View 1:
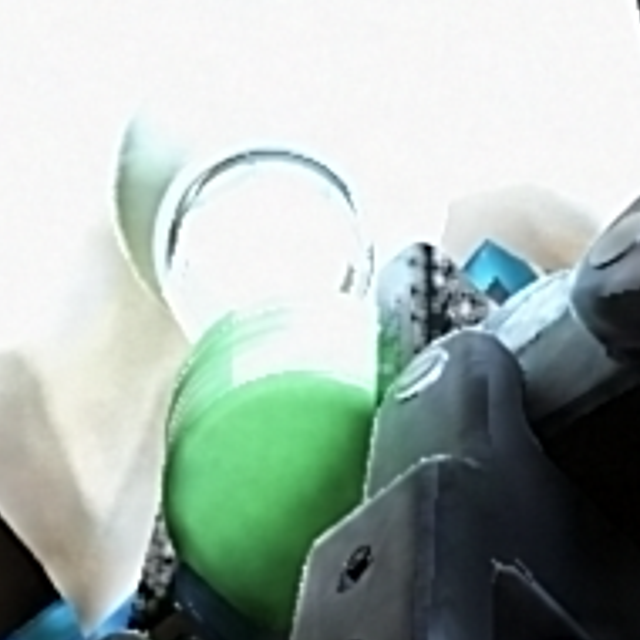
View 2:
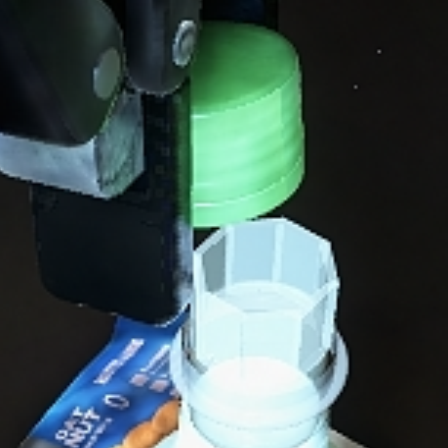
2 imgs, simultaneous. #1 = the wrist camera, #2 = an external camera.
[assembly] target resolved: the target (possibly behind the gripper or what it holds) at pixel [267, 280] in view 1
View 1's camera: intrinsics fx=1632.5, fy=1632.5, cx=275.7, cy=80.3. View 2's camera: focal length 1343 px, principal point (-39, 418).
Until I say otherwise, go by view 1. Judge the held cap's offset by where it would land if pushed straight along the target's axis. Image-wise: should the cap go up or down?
Up

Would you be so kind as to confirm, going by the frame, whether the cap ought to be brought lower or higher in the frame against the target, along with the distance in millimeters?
Higher, 11.1 mm

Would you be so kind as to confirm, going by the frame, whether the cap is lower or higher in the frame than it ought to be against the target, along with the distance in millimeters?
Lower, 11.1 mm

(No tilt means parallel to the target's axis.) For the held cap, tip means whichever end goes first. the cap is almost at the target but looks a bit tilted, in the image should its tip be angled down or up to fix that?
its tip should be angled down.

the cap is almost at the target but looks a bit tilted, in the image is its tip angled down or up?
its tip is angled up.

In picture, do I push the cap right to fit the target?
No
